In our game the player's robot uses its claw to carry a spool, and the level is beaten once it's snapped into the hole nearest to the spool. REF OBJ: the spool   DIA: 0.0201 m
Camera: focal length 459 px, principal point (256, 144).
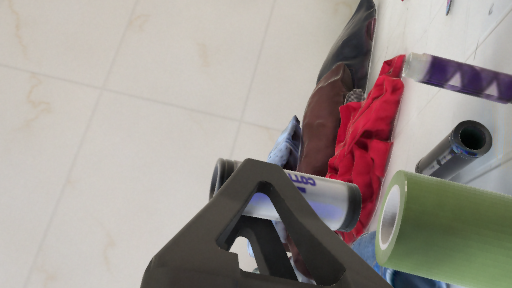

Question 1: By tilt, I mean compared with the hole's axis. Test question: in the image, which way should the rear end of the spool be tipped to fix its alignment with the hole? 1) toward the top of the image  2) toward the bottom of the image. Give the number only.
1
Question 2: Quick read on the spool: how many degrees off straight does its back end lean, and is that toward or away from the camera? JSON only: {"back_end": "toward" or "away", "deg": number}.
{"back_end": "toward", "deg": 17}
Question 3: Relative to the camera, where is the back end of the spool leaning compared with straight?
Toward the camera
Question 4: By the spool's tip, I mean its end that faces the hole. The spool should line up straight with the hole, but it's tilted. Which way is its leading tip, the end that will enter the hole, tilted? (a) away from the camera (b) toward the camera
a
